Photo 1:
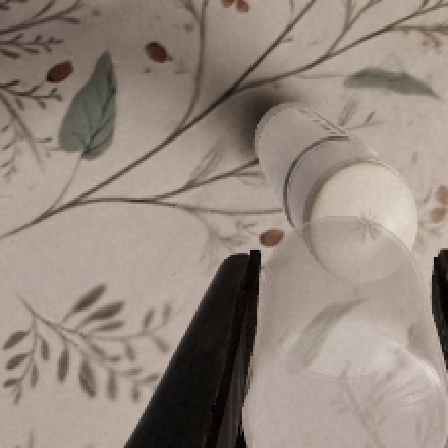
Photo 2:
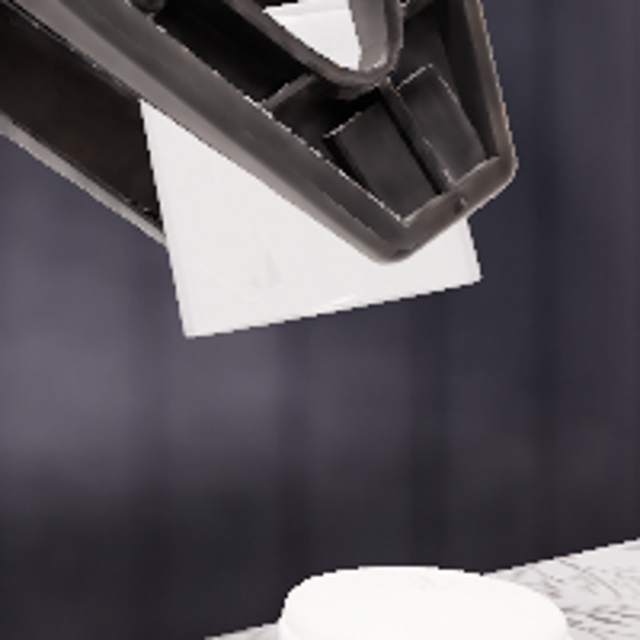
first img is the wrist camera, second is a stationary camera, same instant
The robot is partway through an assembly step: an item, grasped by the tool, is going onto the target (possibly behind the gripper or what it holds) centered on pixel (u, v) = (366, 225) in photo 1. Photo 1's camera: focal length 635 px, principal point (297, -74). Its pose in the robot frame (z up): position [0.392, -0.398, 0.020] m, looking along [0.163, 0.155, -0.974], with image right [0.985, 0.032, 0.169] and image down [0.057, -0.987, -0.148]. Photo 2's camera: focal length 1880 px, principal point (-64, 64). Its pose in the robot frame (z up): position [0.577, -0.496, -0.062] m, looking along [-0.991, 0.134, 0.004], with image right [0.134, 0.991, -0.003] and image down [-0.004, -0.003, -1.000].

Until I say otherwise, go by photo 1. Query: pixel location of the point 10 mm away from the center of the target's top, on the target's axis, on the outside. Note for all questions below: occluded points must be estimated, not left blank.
(382, 243)
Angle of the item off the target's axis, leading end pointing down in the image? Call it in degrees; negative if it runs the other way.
-9
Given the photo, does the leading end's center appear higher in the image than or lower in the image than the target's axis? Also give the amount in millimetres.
3.9 mm lower
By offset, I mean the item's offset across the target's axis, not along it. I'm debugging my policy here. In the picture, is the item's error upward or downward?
Downward
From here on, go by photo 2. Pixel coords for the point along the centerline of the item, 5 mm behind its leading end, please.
(319, 253)
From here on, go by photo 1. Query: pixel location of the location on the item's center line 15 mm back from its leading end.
(345, 364)
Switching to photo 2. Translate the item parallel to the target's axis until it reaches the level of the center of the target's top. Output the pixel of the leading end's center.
(332, 553)
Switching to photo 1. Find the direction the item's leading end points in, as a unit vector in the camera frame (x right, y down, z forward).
[0.04, 0.00, 1.00]
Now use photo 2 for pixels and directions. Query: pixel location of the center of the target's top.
(423, 582)
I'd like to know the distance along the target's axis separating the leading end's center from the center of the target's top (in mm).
21.4
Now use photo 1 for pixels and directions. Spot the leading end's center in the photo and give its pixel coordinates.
(342, 297)
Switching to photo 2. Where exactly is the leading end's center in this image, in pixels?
(331, 309)
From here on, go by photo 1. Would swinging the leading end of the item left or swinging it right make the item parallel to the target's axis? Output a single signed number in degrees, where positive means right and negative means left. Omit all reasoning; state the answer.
-12
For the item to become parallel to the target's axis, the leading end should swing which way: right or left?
Left
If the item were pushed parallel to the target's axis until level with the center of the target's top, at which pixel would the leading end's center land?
(315, 250)
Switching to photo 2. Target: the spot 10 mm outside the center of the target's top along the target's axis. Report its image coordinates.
(422, 461)
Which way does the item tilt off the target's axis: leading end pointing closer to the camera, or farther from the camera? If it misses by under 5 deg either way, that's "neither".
Closer
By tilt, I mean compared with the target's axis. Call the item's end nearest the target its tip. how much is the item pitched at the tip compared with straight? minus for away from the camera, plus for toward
+8°
